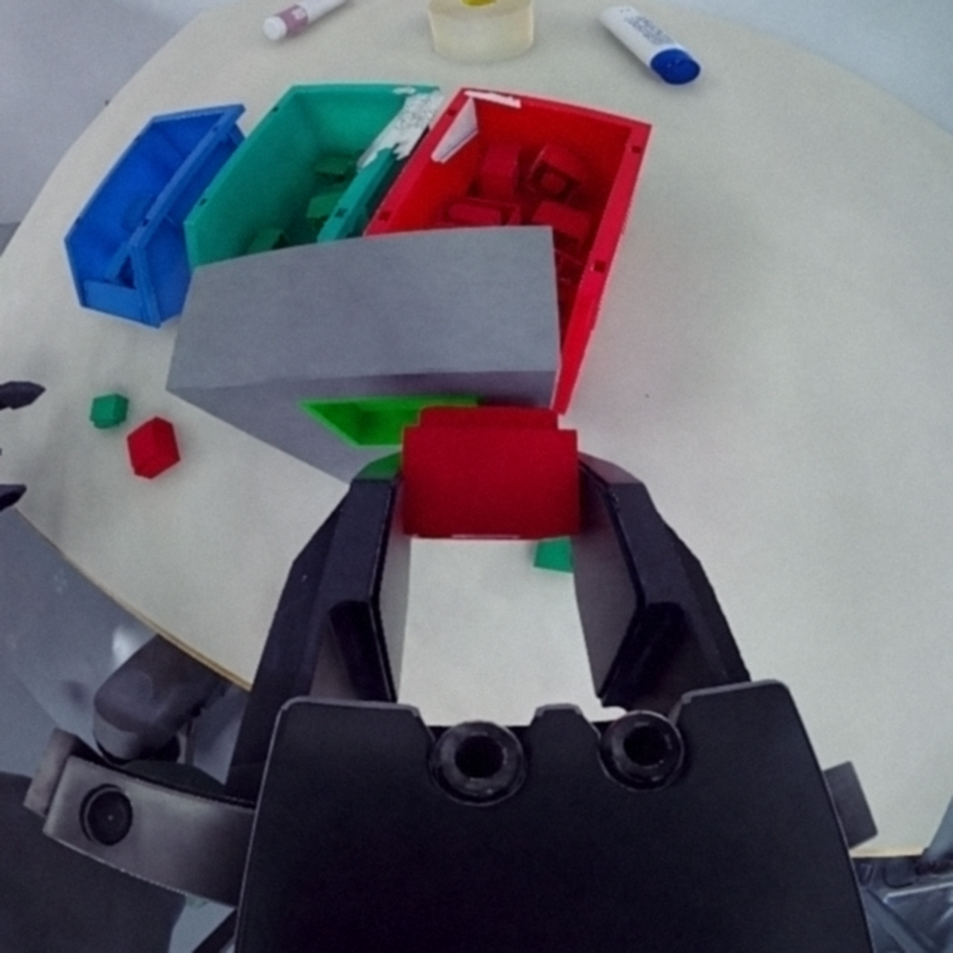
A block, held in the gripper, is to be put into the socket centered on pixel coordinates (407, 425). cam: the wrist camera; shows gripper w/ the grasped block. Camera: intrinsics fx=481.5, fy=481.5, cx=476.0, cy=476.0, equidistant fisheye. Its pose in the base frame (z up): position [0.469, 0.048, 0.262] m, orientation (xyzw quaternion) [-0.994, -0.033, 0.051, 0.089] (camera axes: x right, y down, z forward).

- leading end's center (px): [486, 424]
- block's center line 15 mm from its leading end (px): [485, 496]
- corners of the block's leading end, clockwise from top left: [417, 404], [561, 407], [538, 440], [426, 438]
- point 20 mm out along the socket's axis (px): [404, 508]
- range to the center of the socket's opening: 11.7 cm
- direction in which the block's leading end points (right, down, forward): [0.01, -0.99, 0.16]
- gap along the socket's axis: 4.1 mm
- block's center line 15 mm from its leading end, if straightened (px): [485, 496]

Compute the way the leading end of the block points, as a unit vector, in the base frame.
[-0.07, 1.00, 0.02]

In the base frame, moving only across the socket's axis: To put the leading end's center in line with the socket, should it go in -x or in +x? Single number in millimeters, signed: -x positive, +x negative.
20.0

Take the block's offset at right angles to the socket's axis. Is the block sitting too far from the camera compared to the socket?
No

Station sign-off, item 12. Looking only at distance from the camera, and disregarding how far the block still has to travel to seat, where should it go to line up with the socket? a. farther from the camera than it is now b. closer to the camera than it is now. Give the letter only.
a

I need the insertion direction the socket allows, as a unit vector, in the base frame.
[-0.06, 1.00, 0.00]

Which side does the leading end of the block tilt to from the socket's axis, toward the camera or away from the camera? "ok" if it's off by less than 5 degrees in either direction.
ok

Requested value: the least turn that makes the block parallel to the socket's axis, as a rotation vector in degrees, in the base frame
[-1, 0, 0]

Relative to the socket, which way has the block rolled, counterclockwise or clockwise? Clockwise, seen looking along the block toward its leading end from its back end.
clockwise
